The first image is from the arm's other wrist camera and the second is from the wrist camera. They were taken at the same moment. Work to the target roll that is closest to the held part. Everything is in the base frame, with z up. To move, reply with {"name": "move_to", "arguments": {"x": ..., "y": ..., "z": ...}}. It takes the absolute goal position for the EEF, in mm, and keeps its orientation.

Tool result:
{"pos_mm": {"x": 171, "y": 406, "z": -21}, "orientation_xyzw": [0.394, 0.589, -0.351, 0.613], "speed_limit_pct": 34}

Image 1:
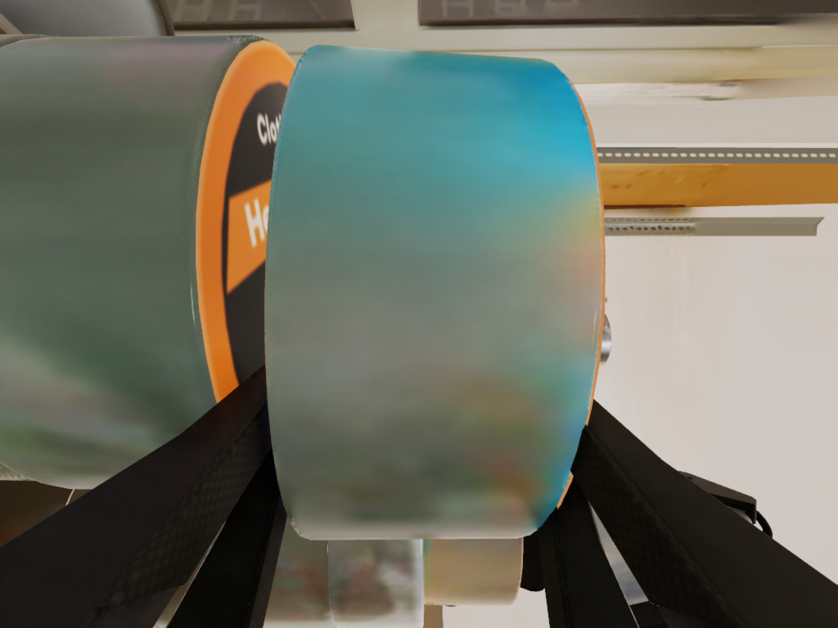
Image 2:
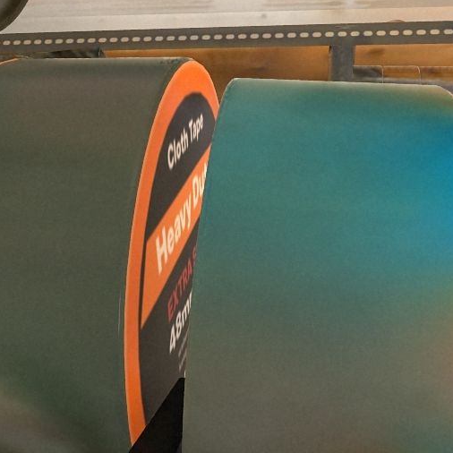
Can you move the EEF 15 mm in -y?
{"name": "move_to", "arguments": {"x": 171, "y": 391, "z": -21}}
